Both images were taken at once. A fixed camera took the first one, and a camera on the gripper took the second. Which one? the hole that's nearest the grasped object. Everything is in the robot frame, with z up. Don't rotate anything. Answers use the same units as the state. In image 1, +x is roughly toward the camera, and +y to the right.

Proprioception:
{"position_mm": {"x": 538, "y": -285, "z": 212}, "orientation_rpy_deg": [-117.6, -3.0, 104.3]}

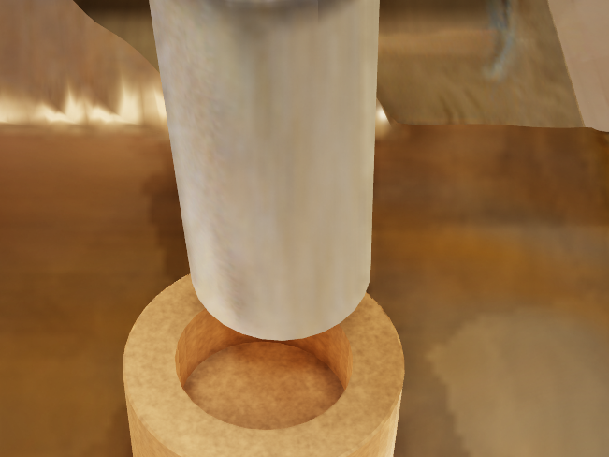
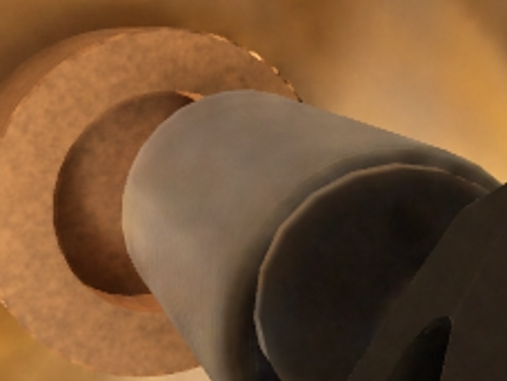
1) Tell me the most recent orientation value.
[-117.6, -3.0, 104.3]
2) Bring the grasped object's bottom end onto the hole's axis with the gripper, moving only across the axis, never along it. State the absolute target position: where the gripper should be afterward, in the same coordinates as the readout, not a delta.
{"x": 544, "y": -289, "z": 212}
